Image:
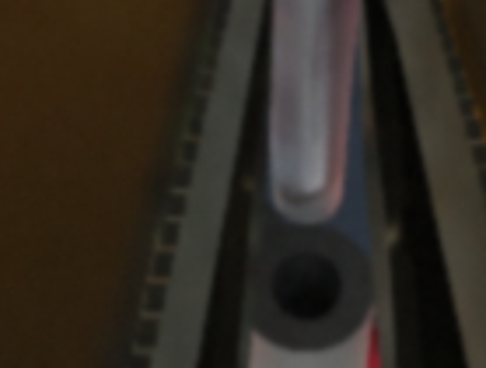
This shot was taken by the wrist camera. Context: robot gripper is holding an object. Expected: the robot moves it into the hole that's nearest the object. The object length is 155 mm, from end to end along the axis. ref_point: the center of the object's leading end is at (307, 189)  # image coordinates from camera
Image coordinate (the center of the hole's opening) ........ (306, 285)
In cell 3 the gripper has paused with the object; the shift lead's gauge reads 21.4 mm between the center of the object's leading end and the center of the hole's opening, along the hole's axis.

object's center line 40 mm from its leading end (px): (309, 51)
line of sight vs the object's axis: 16 deg
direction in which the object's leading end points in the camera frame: [-0.03, 0.48, 0.87]
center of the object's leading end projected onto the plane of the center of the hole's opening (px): (302, 282)

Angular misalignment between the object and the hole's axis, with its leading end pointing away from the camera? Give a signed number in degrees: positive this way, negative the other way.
12

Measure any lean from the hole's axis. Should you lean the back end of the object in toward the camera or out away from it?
away

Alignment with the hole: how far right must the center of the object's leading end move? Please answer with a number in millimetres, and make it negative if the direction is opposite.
0.4
